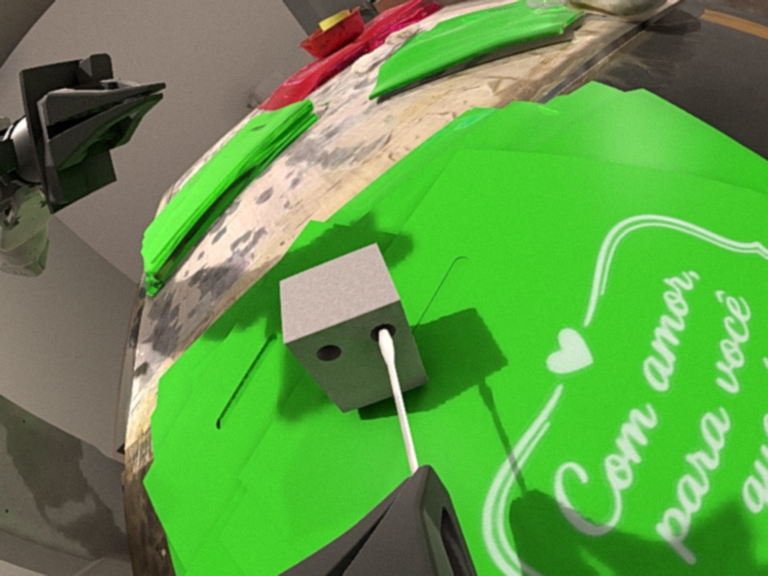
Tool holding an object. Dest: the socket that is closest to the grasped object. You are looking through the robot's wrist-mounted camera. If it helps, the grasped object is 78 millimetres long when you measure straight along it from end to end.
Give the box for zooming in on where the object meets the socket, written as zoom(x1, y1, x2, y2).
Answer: zoom(300, 300, 420, 420)
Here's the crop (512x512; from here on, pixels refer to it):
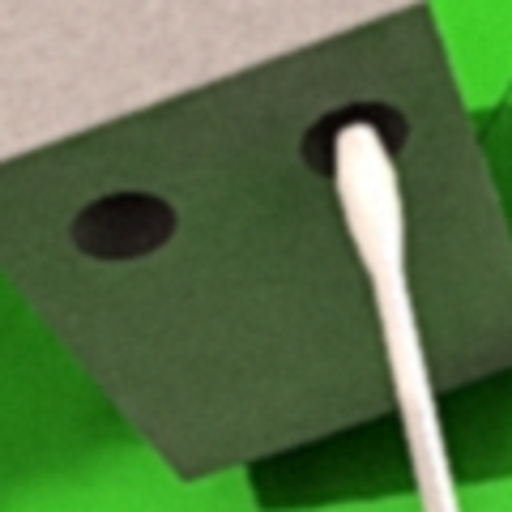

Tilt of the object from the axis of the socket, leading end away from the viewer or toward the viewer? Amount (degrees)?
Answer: 1° toward

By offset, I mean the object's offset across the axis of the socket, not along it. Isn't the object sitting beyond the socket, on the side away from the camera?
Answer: No
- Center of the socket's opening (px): (354, 140)
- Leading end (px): (354, 127)
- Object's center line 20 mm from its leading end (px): (397, 317)
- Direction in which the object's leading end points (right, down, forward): [-0.17, -0.69, 0.71]
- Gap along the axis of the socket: 1.7 mm
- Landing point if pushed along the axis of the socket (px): (349, 113)
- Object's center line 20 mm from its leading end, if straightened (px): (416, 308)
